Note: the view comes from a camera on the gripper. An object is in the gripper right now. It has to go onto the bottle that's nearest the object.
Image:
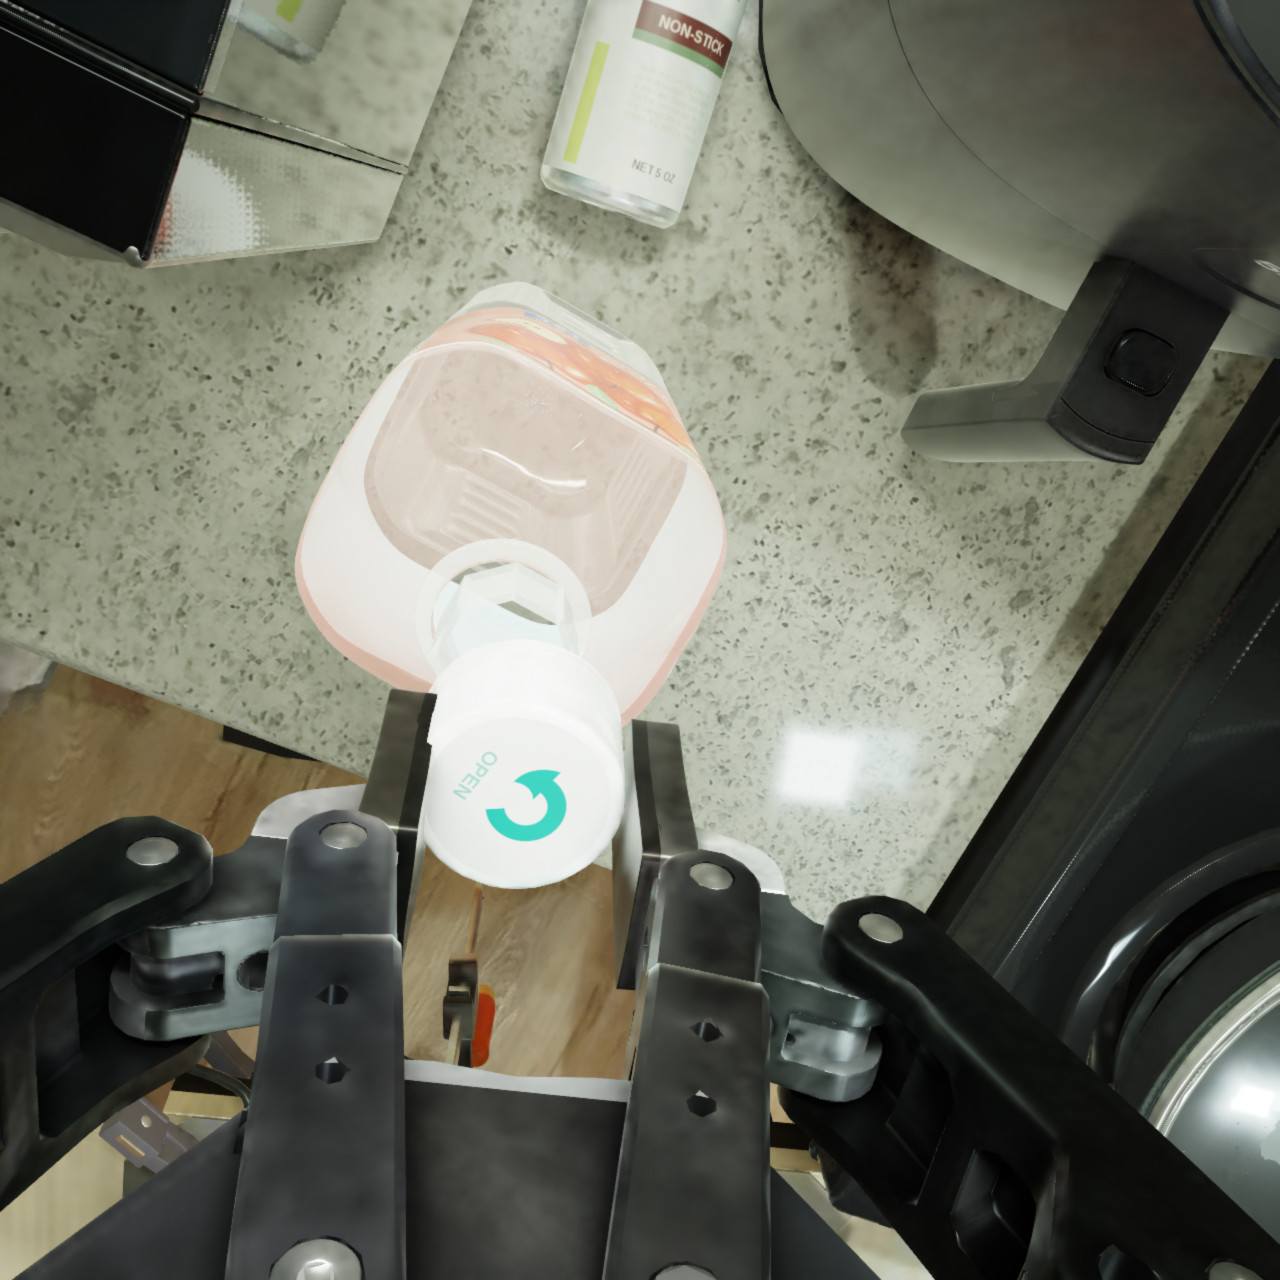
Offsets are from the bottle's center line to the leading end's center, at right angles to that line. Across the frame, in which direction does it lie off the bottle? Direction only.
right

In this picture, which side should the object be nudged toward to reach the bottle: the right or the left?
It should be nudged toward the left.

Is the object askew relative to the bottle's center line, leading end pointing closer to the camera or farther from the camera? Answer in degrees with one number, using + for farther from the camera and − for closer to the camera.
-1

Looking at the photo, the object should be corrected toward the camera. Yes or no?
Yes

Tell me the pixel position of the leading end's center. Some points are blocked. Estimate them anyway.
(522, 728)

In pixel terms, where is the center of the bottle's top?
(505, 663)

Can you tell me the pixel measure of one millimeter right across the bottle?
6.0

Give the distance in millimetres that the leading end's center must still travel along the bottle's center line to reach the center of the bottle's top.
17.3 mm

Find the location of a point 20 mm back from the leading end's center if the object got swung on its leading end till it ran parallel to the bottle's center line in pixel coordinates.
(517, 788)

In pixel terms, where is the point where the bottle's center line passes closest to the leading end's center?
(500, 704)

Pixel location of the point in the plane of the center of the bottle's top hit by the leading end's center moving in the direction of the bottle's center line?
(525, 686)

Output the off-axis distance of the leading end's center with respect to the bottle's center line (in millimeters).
5.3 mm
